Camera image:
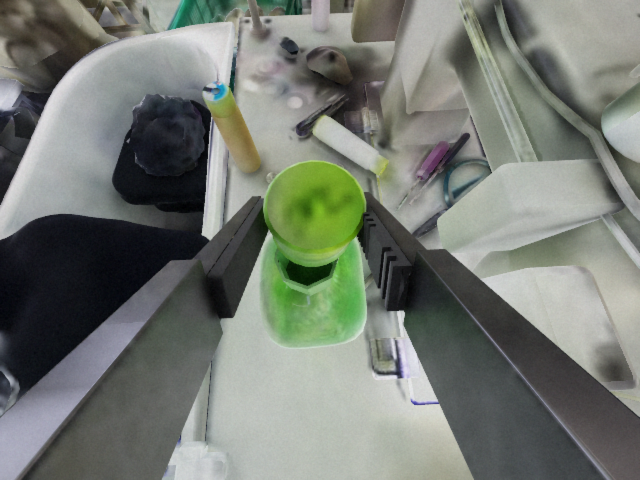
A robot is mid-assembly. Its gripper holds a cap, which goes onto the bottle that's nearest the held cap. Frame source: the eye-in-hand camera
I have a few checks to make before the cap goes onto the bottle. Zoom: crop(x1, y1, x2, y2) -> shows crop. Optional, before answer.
crop(220, 130, 400, 310)
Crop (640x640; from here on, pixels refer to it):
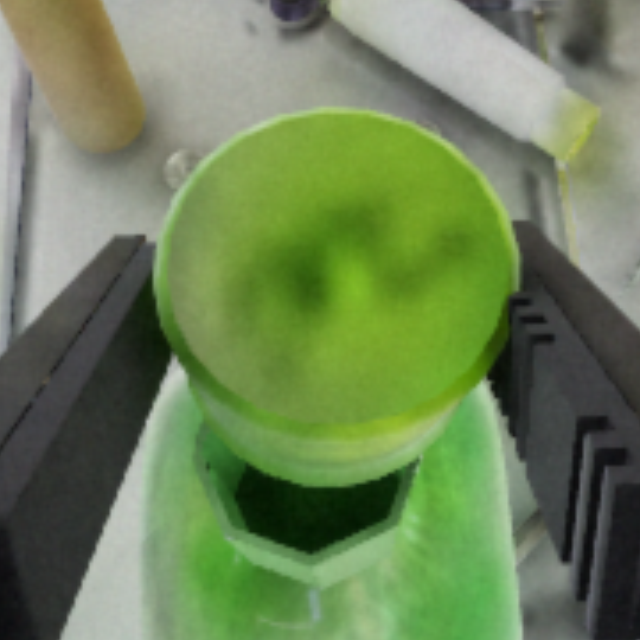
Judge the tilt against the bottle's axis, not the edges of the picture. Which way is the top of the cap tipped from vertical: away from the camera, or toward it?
toward
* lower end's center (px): x=328, y=345
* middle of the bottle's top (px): x=307, y=446
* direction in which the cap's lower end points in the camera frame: [0.00, 0.23, 0.97]
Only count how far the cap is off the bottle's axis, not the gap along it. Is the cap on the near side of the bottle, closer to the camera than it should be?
No
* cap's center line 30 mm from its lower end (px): x=319, y=256
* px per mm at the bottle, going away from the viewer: 7.4
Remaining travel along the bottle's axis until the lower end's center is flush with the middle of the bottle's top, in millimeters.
Hard to tell when looking along the axis: probably 0 to 7 mm. A side view would settle it.
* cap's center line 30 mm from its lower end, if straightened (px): x=317, y=229
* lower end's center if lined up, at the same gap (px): x=305, y=437
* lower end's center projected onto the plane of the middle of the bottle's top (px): x=329, y=357
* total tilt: 5°
